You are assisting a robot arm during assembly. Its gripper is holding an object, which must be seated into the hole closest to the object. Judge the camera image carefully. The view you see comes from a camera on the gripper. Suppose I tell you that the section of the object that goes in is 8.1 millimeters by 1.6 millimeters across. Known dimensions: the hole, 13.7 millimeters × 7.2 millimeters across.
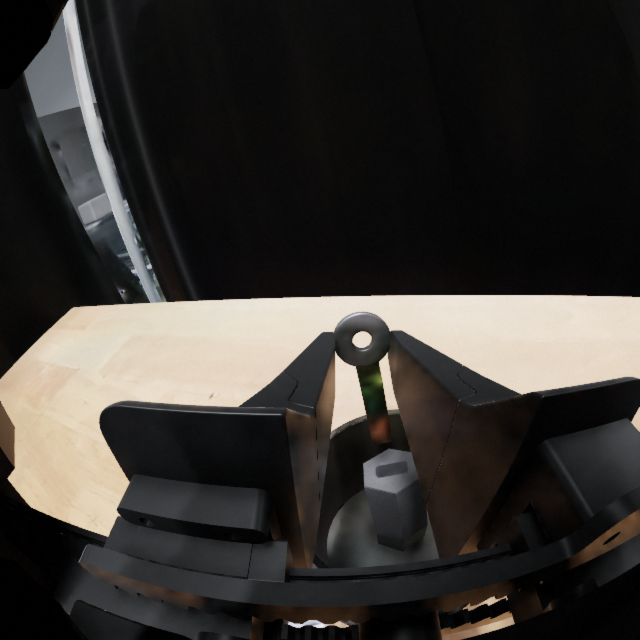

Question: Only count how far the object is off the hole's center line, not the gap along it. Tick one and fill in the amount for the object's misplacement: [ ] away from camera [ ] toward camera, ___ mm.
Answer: Away from camera, 3 mm
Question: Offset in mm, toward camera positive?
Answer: -3 mm
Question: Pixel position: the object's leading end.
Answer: (382, 443)
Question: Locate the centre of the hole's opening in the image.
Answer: (391, 469)
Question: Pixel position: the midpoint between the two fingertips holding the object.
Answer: (356, 345)
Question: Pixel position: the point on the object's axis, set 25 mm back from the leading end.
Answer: (372, 392)
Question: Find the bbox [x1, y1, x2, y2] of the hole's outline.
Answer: [375, 461, 408, 477]
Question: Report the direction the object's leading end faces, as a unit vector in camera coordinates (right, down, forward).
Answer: [0.24, 0.92, 0.30]
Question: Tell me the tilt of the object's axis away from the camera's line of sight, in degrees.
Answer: 49.0
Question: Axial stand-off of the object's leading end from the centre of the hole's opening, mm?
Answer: 13 mm
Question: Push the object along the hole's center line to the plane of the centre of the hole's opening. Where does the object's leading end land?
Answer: (387, 466)
